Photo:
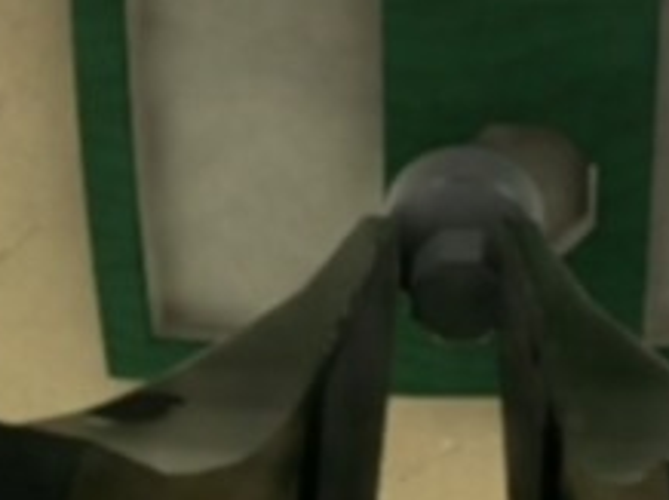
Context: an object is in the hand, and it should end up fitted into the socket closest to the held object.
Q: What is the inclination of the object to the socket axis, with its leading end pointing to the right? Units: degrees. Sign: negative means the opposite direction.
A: +1

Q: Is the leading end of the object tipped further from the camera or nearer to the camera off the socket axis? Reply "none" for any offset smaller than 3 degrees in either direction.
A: Nearer

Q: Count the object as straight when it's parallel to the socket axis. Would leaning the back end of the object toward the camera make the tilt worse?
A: No

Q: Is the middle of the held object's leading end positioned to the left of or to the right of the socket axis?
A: Left

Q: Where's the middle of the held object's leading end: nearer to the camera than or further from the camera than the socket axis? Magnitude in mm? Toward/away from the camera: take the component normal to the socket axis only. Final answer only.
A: 6 mm nearer

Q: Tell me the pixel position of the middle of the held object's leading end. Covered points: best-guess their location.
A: x=463, y=214

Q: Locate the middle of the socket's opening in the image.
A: x=519, y=200

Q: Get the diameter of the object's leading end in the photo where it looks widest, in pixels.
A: 157

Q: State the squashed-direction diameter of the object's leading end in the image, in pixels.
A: 136

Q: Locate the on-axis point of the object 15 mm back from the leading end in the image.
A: x=462, y=260

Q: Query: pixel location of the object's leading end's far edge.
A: x=469, y=280

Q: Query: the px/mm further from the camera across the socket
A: 4.9

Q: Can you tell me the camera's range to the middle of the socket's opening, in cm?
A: 18.5 cm

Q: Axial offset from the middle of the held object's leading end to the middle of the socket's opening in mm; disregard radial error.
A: 21 mm

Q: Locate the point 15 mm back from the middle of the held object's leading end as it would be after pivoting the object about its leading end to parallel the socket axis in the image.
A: x=463, y=249

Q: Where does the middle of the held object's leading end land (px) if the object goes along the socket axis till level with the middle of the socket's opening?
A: x=464, y=174

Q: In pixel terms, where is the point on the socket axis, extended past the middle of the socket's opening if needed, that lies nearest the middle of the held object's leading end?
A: x=525, y=242
